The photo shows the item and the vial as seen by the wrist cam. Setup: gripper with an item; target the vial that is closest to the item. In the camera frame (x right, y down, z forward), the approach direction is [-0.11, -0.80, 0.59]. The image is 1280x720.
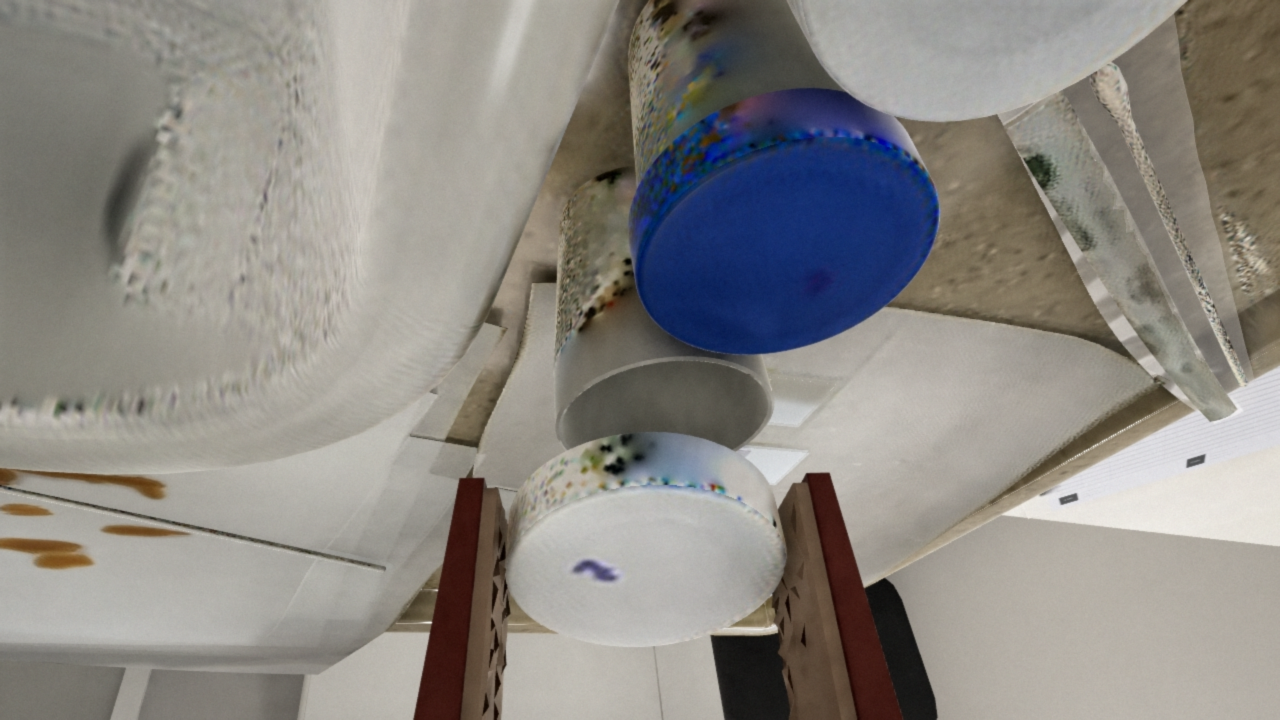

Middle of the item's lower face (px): (643, 523)
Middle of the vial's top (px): (666, 424)
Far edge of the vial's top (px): (671, 474)
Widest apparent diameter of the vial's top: 221 px
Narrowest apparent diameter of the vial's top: 113 px
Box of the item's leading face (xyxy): [509, 430, 774, 596]
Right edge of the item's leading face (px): (775, 508)
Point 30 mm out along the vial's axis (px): (692, 593)
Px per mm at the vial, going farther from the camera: 2.9
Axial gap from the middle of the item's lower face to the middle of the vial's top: 18 mm
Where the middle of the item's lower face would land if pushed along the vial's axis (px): (631, 428)
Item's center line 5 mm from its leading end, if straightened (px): (646, 553)
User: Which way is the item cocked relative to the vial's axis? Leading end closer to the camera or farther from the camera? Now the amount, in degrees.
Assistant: 14 degrees farther
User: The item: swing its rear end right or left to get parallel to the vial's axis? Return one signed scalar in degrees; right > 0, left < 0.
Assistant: 2
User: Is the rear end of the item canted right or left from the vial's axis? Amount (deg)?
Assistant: 2 degrees left
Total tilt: 14 degrees
